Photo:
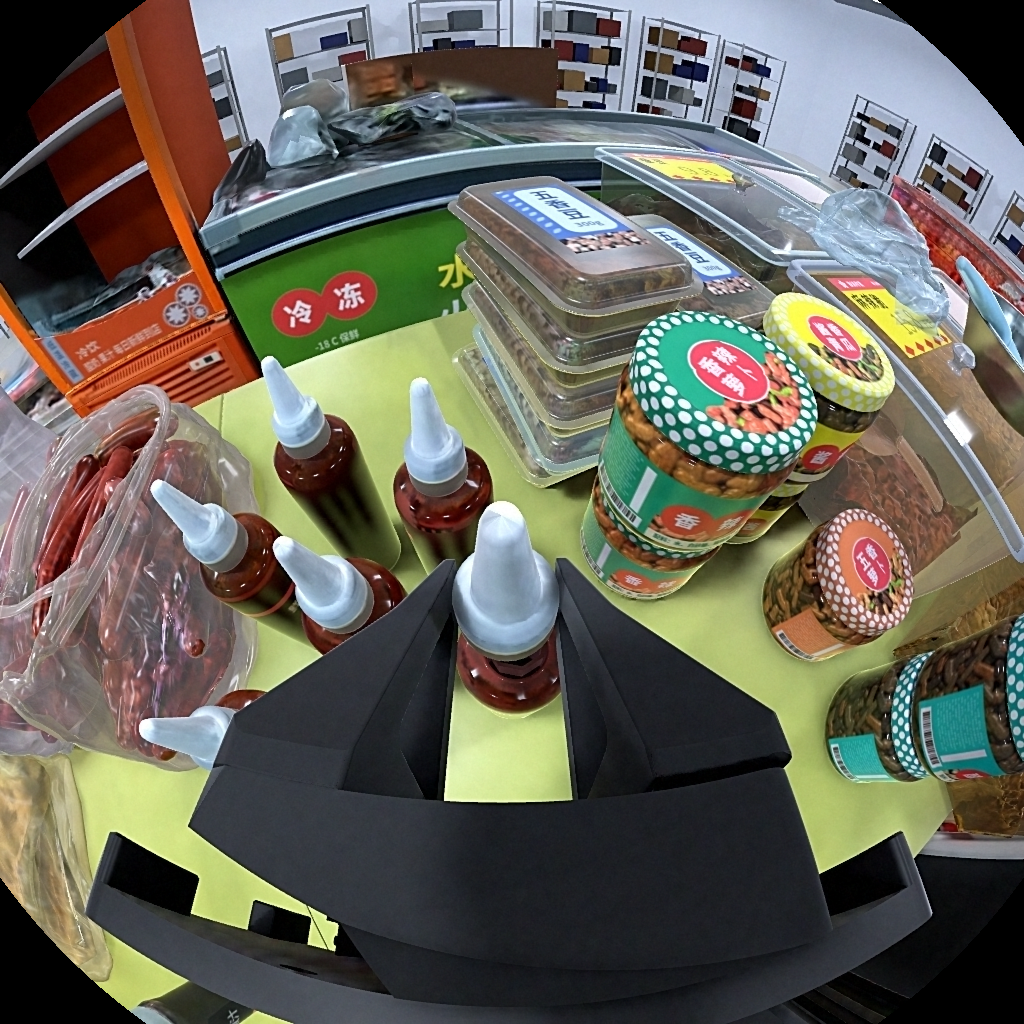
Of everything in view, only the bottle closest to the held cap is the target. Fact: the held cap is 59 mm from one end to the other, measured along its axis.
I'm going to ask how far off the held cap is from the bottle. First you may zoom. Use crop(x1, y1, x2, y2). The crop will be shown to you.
crop(420, 500, 630, 710)
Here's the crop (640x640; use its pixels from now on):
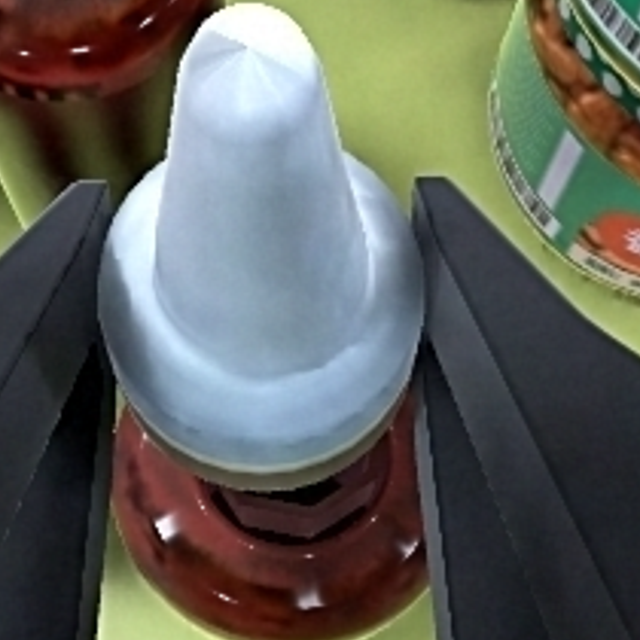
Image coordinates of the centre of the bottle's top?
x=295, y=423
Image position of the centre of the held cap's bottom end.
x=264, y=348
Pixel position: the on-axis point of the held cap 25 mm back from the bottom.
x=261, y=261
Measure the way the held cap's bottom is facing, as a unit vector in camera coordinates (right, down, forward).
[0.00, 0.49, 0.87]
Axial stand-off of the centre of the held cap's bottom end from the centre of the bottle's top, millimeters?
Can't tell exactly when looking along the axis: about 16 to 32 mm. A side view would settle it.
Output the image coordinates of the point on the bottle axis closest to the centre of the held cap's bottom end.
x=299, y=362
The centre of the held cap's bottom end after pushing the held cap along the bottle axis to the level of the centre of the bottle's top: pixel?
x=266, y=412
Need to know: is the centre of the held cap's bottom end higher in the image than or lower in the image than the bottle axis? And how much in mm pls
1 mm higher
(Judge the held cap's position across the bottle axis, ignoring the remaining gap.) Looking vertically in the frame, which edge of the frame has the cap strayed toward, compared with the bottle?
The top edge
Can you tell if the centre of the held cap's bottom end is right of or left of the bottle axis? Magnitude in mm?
3 mm left
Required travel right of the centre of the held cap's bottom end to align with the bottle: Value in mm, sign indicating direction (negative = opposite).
3
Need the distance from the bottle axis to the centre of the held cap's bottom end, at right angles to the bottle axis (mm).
4
